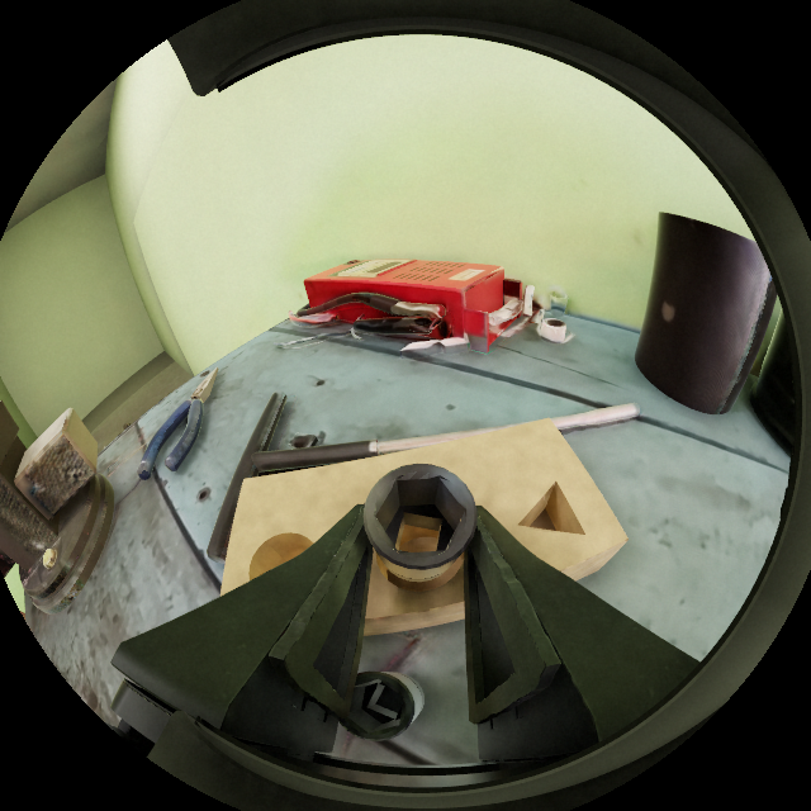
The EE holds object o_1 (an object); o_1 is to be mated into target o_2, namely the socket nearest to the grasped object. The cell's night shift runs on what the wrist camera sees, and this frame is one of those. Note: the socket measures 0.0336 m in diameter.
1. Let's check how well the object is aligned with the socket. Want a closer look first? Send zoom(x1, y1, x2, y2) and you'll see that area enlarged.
zoom(300, 440, 510, 650)
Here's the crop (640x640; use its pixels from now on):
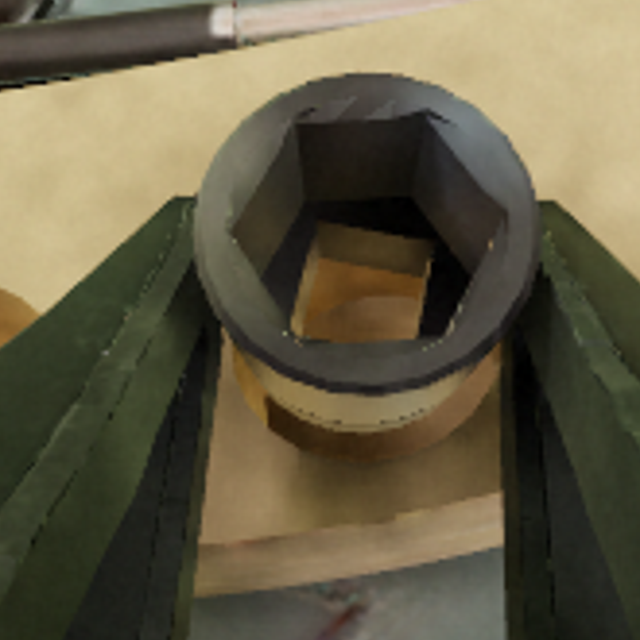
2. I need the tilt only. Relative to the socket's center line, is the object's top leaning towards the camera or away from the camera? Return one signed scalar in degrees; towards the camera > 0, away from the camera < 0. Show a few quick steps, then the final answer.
Leading end at (360, 317)
30 mm back along its center line: (366, 249)
If it were straight, that would be at (327, 183)
The difference has a component of 67.1 px towards the camera
At about 9.22 px/mm, that's 67.1 / 9.22 = 7.3 mm
Its top leans asin(7.3 / 30) = 14° that way, so its leading end points away from the camera
=> +14
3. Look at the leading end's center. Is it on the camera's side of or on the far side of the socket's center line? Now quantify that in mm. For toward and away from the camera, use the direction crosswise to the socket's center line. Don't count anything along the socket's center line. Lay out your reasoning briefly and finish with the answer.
Leading end at (360, 317), socket at (365, 335)
Gap along the axis ≈ 6.3 mm
Pushed straight in, it lands at (365, 337)
Its miss has a component of 2.2 px towards the camera
Scale that way ≈ 7.09 px/mm
Offset = 2.2 / 7.09 = 0.3 mm
=> Camera's side, 0.3 mm
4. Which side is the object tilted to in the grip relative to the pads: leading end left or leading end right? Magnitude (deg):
0°
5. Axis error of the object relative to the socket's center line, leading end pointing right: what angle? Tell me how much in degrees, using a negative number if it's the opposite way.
-4
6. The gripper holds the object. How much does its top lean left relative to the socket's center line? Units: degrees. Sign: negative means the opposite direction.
-4
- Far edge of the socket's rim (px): (338, 226)
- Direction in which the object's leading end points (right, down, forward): [0.02, 0.62, 0.79]
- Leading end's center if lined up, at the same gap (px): (360, 314)
